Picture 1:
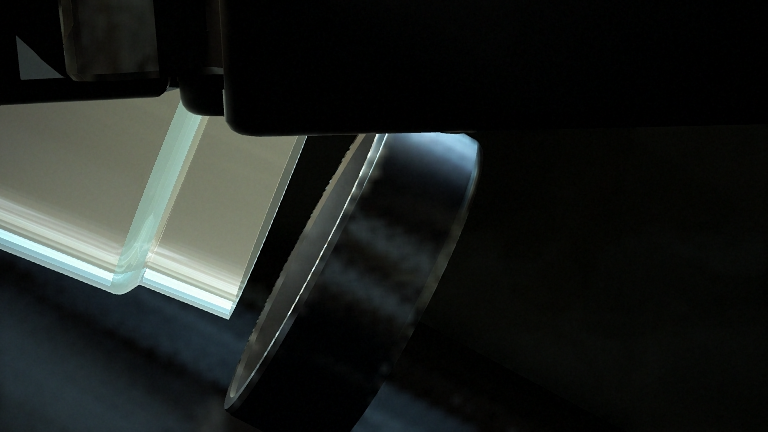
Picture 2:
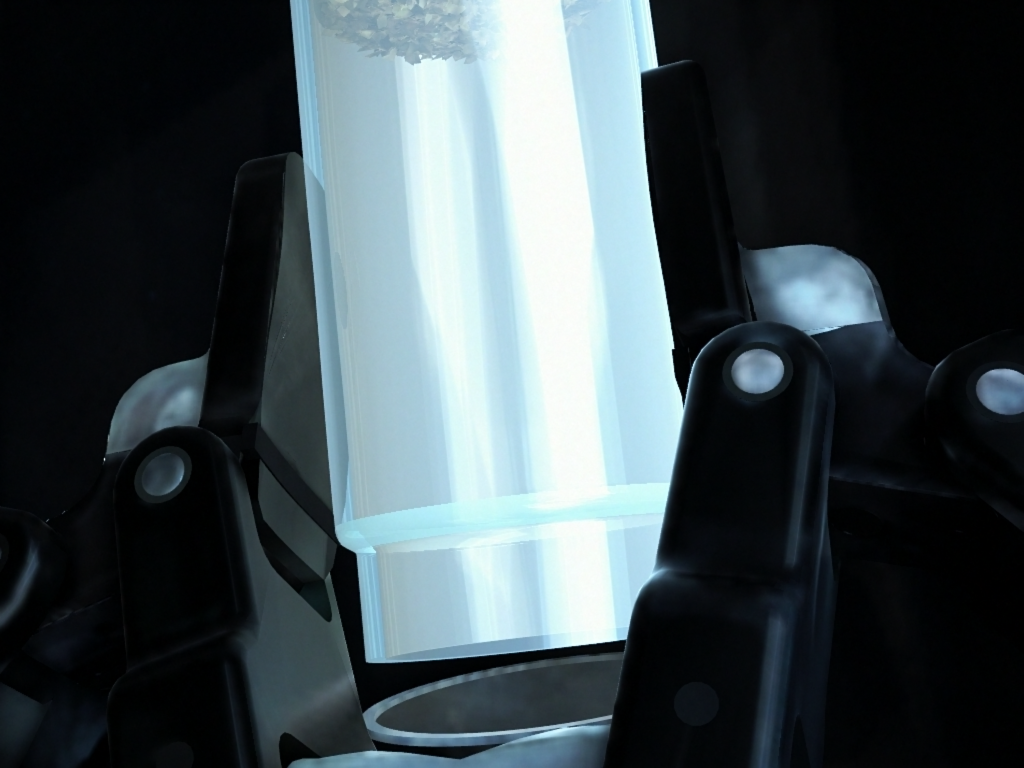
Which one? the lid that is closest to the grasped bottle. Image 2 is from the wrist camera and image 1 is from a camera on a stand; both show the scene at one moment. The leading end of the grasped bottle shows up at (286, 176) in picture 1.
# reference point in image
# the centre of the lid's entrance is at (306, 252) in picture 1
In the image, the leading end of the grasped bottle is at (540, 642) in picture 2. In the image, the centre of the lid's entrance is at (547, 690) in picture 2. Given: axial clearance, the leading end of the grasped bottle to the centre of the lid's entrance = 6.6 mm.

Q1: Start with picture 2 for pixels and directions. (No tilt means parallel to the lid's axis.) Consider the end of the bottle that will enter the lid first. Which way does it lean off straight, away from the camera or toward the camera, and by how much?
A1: Toward the camera, 6°
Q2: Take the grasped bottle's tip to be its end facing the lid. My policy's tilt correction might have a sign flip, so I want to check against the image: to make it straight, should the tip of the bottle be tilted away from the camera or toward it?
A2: The tip should be tilted away from the camera.
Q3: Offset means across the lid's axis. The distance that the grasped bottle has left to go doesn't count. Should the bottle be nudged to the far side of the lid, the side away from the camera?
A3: Yes
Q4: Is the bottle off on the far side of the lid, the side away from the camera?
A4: No
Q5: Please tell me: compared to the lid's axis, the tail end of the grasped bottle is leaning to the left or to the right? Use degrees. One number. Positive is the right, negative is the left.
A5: +2
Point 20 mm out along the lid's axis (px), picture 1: (163, 176)
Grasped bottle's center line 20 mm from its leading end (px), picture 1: (136, 114)
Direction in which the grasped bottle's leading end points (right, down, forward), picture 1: [0.92, 0.38, 0.09]
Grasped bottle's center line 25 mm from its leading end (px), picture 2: (514, 420)
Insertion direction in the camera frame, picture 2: [0.14, 0.99, -0.07]
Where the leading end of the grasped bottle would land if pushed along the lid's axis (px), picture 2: (548, 702)
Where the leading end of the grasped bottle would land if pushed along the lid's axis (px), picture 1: (333, 200)
